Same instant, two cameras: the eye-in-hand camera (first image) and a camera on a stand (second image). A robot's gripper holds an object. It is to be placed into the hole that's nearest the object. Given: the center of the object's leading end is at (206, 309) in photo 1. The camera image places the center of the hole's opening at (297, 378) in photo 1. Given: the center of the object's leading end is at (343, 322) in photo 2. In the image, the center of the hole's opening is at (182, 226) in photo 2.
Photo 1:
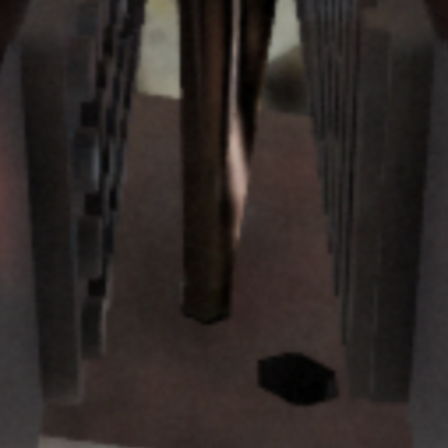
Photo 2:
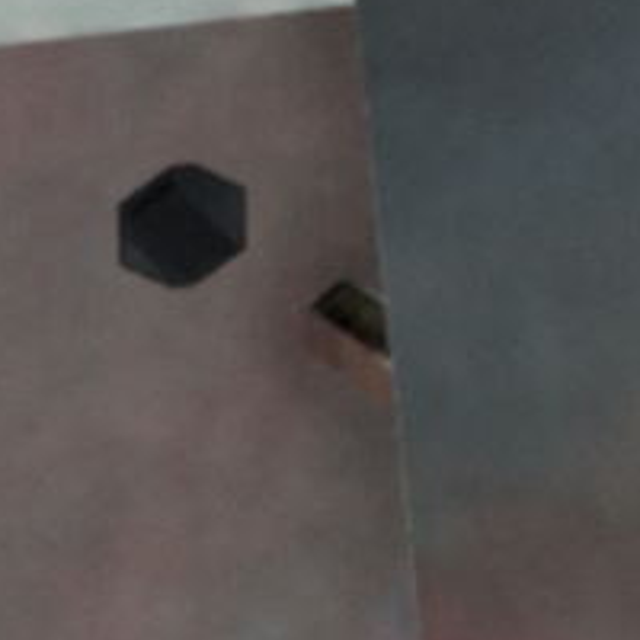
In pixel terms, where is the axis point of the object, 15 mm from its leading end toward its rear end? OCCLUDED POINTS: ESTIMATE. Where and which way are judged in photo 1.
(211, 176)
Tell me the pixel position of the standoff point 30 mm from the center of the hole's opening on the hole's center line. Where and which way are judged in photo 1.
(359, 98)
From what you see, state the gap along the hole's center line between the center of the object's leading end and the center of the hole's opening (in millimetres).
1.5
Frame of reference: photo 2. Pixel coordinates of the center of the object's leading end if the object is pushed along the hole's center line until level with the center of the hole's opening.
(333, 313)
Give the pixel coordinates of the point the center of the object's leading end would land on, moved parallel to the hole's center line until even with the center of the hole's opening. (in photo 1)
(203, 321)
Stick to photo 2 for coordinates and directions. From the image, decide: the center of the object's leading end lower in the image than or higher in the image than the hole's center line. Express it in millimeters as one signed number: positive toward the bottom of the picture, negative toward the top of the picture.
6.3
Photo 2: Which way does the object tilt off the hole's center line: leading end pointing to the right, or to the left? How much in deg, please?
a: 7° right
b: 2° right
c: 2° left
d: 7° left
d
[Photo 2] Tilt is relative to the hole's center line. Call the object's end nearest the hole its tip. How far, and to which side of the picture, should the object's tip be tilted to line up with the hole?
7° to the right
